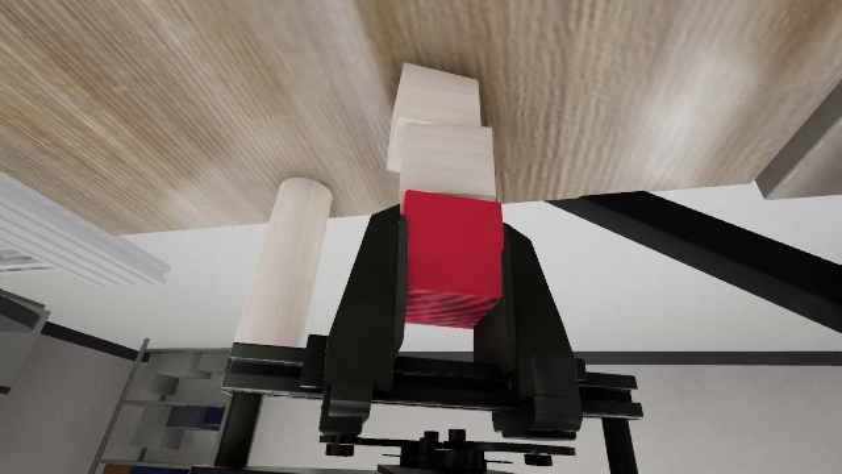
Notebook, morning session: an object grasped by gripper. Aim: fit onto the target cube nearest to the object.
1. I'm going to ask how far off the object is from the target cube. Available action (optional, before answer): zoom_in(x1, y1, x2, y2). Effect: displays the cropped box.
zoom_in(340, 100, 590, 350)
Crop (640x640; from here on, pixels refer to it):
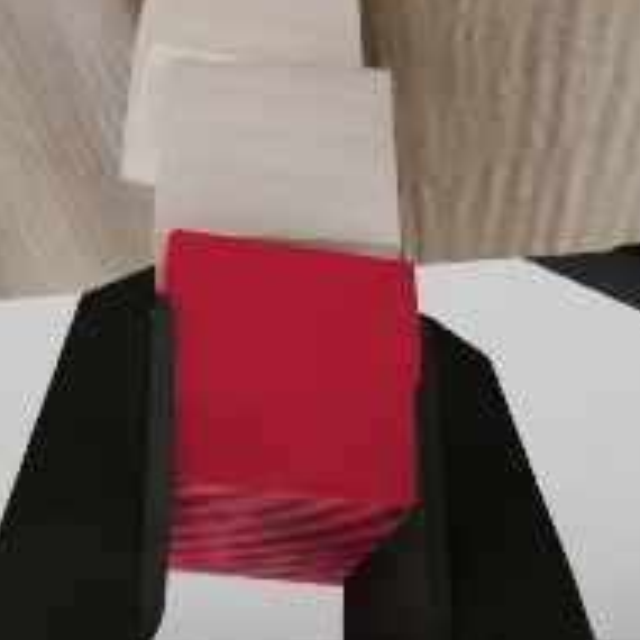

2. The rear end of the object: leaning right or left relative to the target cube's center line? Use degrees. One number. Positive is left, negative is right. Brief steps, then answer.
Leading end at (266, 311)
20 mm back along its center line: (264, 460)
If it were straight, that would be at (263, 458)
The difference has a component of 1.9 px right
At about 8.82 px/mm, that's 1.9 / 8.82 = 0.2 mm
Its rear end leans asin(0.2 / 20) = 1° that way, so its leading end points left
Answer: -1

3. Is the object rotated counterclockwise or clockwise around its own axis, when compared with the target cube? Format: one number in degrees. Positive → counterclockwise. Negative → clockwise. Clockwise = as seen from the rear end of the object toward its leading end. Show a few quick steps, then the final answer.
Across its leading end, its midline runs from (152, 296) to (377, 325)
Matched to the target cube, that would run from (151, 306) to (381, 315)
So it's rolled about 10° clockwise
Answer: -10

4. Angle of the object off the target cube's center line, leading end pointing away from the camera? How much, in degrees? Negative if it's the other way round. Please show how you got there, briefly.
If it were straight, the object would be seen about 57° from end-on
It's seen about 58° from end-on
Its rear end leans 58 - 57 = 1° farther from the camera, so its leading end points closer to the camera
Answer: -1

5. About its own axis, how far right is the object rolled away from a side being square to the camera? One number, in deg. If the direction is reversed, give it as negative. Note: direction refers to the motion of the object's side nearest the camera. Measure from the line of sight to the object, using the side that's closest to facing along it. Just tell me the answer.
13

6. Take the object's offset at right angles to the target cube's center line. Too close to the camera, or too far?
Too close.

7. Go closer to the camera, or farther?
Farther.
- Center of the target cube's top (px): (268, 307)
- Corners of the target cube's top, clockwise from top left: (150, 232), (403, 245), (365, 368), (157, 358)
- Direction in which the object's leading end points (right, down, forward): [0.04, -0.87, 0.49]
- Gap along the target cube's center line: 4.5 mm
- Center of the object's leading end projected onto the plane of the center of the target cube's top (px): (267, 281)
